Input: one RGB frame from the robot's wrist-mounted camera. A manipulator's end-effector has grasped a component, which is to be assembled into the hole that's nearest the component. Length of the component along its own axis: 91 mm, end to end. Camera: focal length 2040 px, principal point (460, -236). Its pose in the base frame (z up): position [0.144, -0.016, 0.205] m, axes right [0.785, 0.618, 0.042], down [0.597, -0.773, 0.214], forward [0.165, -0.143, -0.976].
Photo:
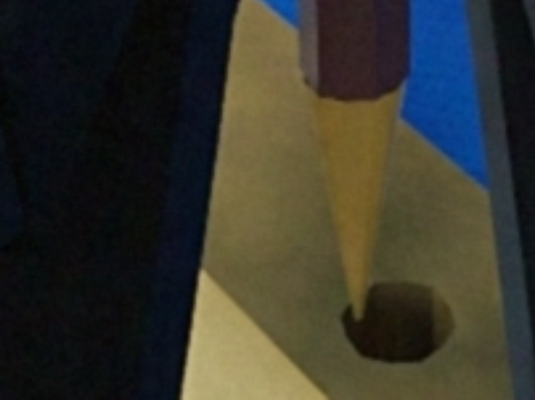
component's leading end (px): (358, 317)
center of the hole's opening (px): (398, 321)
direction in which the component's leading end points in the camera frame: [-0.01, 0.90, 0.43]
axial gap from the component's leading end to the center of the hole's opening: 3 mm
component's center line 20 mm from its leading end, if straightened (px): (352, 88)
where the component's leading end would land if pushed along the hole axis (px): (359, 347)

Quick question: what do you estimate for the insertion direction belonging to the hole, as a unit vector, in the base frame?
[0.59, -0.74, -0.31]

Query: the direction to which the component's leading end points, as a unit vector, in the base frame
[0.60, -0.76, -0.23]

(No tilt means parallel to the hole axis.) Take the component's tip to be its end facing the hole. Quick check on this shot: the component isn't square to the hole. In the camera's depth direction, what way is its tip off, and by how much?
Toward the camera, 5°

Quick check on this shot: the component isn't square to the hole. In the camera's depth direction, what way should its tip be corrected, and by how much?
Away from the camera, 5°

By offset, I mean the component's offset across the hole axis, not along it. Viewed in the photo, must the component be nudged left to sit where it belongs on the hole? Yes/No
No

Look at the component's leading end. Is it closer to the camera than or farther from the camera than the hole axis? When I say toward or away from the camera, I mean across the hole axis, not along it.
closer

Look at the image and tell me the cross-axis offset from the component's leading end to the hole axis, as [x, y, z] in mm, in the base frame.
[1.7, 2.2, -2.2]
